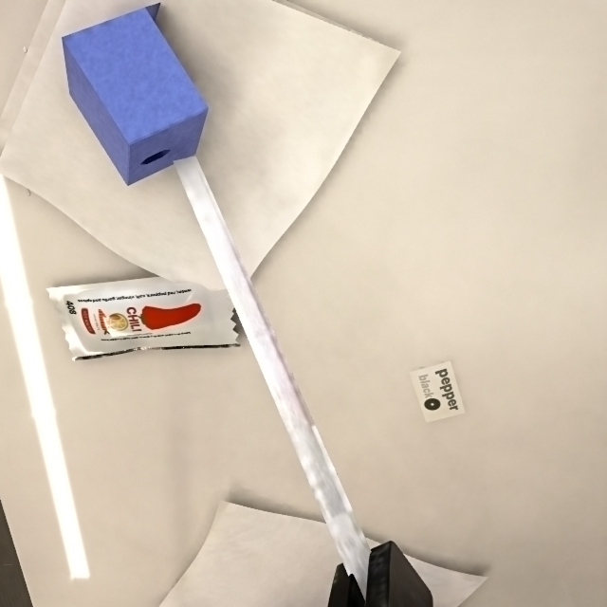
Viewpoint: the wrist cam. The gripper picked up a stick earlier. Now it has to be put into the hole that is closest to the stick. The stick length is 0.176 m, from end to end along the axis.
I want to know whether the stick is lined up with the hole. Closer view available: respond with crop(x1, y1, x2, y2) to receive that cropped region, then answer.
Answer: crop(110, 100, 250, 240)
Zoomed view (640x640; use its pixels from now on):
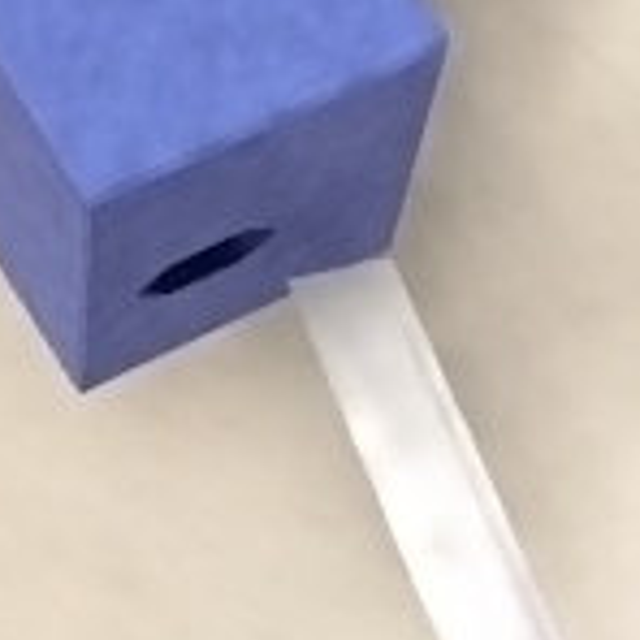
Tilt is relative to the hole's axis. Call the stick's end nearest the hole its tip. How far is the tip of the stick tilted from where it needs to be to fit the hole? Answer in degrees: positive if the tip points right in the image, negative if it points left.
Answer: +8°
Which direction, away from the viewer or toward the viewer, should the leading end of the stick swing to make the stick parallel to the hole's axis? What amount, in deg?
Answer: Toward, 20 degrees
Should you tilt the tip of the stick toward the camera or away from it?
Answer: toward
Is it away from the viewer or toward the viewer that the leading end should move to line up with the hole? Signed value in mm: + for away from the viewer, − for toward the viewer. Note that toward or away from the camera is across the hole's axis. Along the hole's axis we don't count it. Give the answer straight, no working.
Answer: -0.4
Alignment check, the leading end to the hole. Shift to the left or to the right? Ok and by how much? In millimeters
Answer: Left, 8.5 mm
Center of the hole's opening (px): (207, 262)
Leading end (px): (339, 269)
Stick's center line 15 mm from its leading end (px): (403, 417)
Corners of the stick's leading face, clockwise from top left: (287, 280), (391, 256), (391, 258), (287, 282)
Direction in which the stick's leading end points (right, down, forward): [-0.40, -0.84, 0.36]
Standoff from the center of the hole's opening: 5.8 mm
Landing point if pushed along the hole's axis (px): (300, 207)
